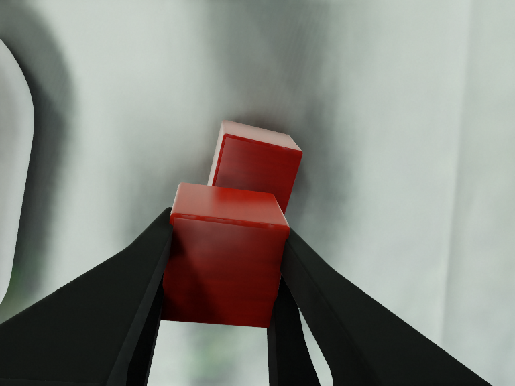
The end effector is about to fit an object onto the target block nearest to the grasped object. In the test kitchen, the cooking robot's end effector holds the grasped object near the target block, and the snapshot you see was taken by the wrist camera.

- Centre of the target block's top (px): (254, 182)
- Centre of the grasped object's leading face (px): (221, 231)
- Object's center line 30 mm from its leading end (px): (223, 273)
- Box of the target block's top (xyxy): [205, 133, 304, 227]
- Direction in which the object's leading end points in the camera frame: [-0.11, -0.29, 0.95]
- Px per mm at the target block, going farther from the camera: 2.5
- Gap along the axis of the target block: 21 mm
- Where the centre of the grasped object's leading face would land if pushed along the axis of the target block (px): (220, 208)
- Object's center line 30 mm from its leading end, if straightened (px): (222, 278)
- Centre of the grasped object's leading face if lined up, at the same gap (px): (260, 202)
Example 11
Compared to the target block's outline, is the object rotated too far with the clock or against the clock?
against
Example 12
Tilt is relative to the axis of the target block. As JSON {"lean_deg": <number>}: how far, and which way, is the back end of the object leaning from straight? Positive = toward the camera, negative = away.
{"lean_deg": 3}
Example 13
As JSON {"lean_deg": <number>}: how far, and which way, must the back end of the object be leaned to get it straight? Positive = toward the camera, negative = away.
{"lean_deg": -3}
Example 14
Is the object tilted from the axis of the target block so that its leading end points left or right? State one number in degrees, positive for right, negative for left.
-1
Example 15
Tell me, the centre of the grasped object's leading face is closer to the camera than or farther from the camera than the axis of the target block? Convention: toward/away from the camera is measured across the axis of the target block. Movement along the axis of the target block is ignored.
Farther
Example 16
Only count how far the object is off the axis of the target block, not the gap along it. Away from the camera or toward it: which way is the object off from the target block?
away
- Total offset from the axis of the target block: 17 mm
